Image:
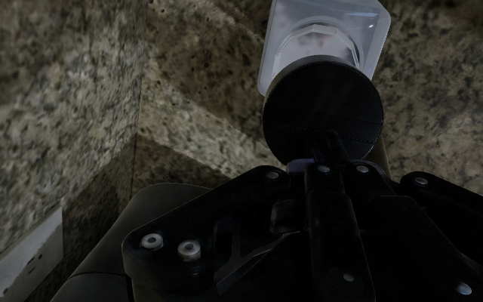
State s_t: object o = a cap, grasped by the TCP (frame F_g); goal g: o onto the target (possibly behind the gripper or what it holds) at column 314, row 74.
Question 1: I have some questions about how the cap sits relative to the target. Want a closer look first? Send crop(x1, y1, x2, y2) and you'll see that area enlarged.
crop(160, 0, 410, 250)
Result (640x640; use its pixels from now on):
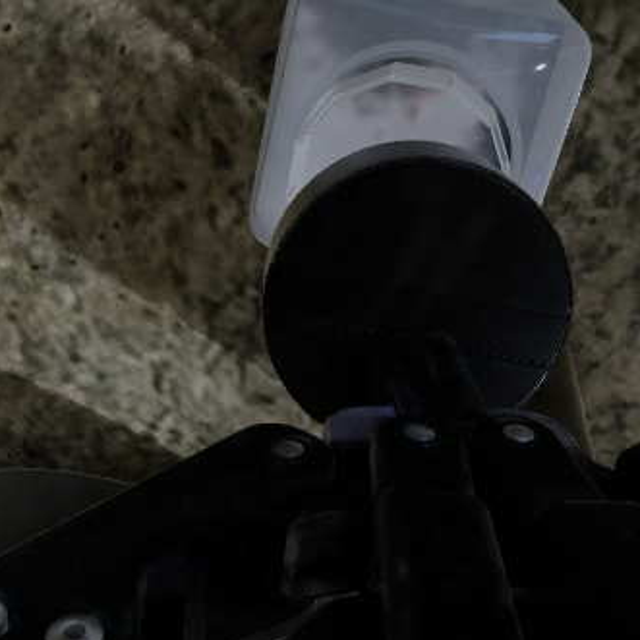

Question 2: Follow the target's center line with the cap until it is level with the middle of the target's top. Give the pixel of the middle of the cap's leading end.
(409, 235)

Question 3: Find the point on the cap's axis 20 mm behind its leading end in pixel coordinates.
(414, 313)

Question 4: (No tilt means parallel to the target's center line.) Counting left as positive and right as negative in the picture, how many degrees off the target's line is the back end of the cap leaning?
-9°

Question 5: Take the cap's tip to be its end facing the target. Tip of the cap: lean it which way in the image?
Right

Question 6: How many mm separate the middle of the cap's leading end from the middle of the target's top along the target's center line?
29 mm

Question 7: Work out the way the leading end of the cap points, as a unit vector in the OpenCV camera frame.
[0.08, -0.40, 0.91]

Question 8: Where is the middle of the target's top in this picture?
(394, 189)

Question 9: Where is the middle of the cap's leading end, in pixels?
(402, 281)

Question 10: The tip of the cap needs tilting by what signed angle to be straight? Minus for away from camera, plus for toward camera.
+5°

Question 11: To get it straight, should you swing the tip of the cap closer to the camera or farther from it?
closer

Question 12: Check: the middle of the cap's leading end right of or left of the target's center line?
Right

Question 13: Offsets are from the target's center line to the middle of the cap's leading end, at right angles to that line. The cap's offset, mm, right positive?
5 mm

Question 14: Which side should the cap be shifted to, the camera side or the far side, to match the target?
The camera side, 10 mm.

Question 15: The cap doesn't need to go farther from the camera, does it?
No, it doesn't.

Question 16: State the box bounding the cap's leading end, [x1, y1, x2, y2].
[264, 139, 544, 406]

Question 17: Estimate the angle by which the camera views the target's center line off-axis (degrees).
16°
